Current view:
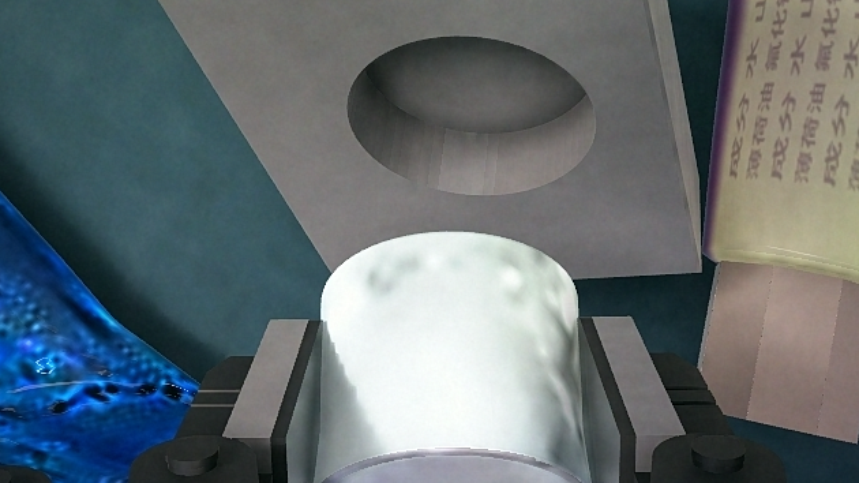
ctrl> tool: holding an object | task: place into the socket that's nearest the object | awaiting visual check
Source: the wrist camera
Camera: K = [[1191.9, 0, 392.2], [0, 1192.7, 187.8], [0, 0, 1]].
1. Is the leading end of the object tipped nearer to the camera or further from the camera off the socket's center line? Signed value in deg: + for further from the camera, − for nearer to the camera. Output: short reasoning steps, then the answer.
If it were straight, the object would be seen about 60° from end-on
It's seen about 58° from end-on
Its back end leans 60 - 58 = 2° nearer to the camera, so its leading end points further from the camera
Final answer: 2
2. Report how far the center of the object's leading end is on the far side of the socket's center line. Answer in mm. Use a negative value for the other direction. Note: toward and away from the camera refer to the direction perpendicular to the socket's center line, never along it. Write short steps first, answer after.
Leading end at (448, 303), socket at (470, 122)
Gap along the axis ≈ 26.8 mm
Pushed straight in, it lands at (467, 147)
Its miss has a component of 25.5 px further from the camera
Scale that way ≈ 4.24 px/mm
Offset = 25.5 / 4.24 = 6.0 mm
Final answer: 6.0
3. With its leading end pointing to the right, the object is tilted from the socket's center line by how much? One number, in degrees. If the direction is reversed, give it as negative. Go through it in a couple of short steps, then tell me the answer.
Leading end at (448, 303)
20 mm back along its center line: (450, 439)
If it were straight, that would be at (432, 440)
The difference has a component of 17.9 px to the right
At about 7.98 px/mm, that's 17.9 / 7.98 = 2.2 mm
Its back end leans asin(2.2 / 20) = 6° that way, so its leading end points to the left
Final answer: -6
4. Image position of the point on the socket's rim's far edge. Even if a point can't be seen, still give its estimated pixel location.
(461, 194)
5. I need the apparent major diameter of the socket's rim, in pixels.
250
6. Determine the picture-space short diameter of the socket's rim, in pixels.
157
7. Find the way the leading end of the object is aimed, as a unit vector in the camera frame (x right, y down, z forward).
[0.02, -0.79, 0.61]
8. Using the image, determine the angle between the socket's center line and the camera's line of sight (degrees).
51
